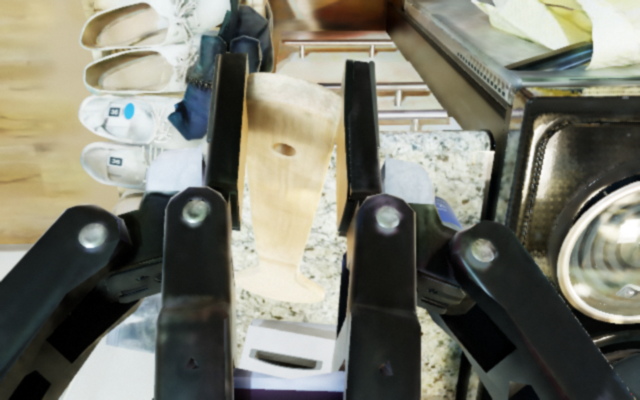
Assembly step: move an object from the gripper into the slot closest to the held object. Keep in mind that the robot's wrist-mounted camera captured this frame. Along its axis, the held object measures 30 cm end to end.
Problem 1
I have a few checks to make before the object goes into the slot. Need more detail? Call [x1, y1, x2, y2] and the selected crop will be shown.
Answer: [170, 60, 510, 400]
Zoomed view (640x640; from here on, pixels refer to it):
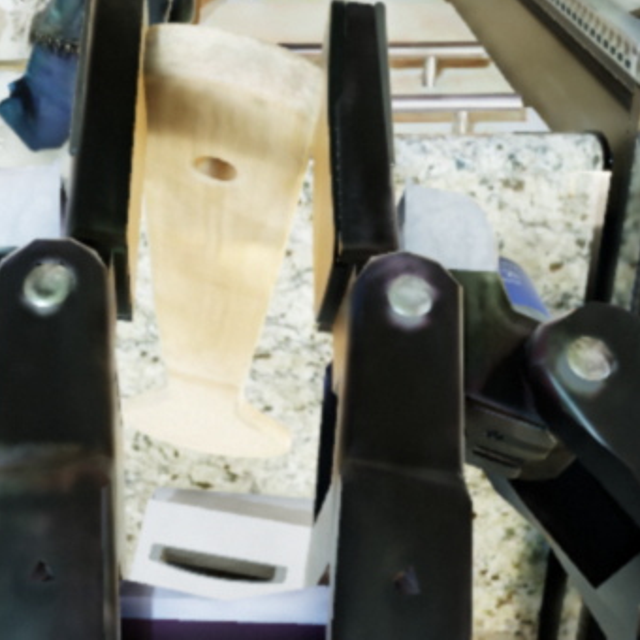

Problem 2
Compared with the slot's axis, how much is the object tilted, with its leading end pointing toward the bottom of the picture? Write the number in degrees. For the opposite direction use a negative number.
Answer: -10.2

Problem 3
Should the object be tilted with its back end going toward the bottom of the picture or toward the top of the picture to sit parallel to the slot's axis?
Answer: up

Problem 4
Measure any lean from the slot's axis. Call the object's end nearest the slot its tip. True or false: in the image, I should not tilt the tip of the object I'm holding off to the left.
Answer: True

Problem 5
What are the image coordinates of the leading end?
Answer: (204, 446)

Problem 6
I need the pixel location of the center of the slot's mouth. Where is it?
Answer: (217, 566)

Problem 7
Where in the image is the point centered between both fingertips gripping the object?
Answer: (231, 45)

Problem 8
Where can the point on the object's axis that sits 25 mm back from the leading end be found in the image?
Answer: (205, 436)

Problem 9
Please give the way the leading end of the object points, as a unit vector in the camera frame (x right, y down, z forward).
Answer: [-0.09, 0.31, 0.95]

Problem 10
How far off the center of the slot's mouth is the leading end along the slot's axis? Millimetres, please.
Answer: Can't tell exactly from nearly end-on: probably 190 to 253 mm. A look from the side would settle it.

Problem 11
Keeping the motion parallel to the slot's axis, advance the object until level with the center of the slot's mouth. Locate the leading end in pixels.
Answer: (215, 567)
